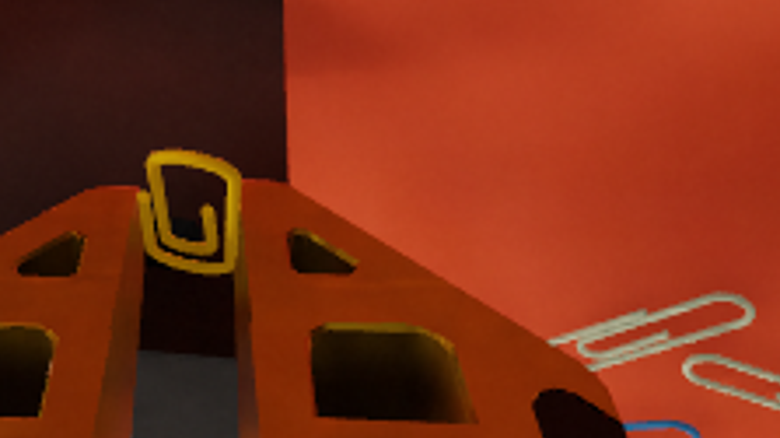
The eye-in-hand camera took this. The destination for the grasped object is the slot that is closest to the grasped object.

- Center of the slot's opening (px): [134, 239]
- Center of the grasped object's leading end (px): [191, 267]
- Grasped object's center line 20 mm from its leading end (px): [186, 210]
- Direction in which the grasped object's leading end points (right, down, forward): [0.08, 0.39, 0.92]
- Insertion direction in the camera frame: [-0.06, 0.65, 0.75]
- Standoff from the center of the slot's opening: 6 mm
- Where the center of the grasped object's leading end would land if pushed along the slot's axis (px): [185, 296]
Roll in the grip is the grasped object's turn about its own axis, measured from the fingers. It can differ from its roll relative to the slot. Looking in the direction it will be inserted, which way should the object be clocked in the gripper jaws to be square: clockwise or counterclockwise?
Counterclockwise
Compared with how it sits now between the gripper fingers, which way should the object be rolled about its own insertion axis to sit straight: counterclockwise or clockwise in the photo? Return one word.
counterclockwise
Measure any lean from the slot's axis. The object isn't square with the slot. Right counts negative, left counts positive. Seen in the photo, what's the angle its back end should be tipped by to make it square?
-5°
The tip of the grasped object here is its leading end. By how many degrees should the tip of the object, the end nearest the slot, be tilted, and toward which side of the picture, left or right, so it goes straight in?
5° to the left
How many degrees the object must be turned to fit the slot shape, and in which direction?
9° counterclockwise
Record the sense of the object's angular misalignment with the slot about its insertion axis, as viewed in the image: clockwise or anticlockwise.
clockwise
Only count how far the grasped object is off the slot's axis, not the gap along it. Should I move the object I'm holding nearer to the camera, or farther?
I should move it farther.
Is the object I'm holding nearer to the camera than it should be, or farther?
It's nearer than it should be.
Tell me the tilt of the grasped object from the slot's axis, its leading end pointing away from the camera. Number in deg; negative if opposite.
19
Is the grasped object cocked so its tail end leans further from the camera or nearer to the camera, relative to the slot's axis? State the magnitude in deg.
19° nearer
